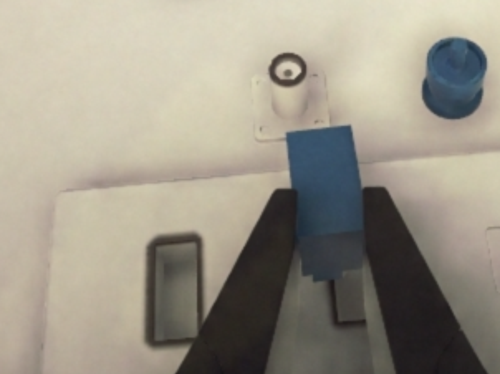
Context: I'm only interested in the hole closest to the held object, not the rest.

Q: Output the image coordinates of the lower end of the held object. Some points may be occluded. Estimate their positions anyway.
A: [327, 240]
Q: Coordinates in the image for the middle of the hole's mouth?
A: [361, 270]
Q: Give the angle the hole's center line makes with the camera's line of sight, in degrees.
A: 21 degrees
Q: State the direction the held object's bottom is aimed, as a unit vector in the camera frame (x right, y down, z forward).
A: [-0.01, 0.55, 0.83]
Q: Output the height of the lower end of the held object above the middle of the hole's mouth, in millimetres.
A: 4.3 mm
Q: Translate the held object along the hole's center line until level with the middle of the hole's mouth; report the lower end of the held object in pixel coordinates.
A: [328, 248]
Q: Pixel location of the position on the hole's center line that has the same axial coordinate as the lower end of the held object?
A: [361, 262]
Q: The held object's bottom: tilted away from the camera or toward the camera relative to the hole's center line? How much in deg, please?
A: Toward, 1 degree
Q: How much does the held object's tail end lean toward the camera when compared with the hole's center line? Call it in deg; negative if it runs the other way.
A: -1
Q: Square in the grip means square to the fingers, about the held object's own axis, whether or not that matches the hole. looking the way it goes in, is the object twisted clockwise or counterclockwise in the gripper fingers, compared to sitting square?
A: counterclockwise
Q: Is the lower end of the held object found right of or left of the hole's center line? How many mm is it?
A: Left, 6.6 mm
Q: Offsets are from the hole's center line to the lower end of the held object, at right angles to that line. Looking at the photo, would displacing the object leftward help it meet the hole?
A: No
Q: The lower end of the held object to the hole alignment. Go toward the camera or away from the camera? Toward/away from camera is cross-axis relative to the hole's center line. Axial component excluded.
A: Toward
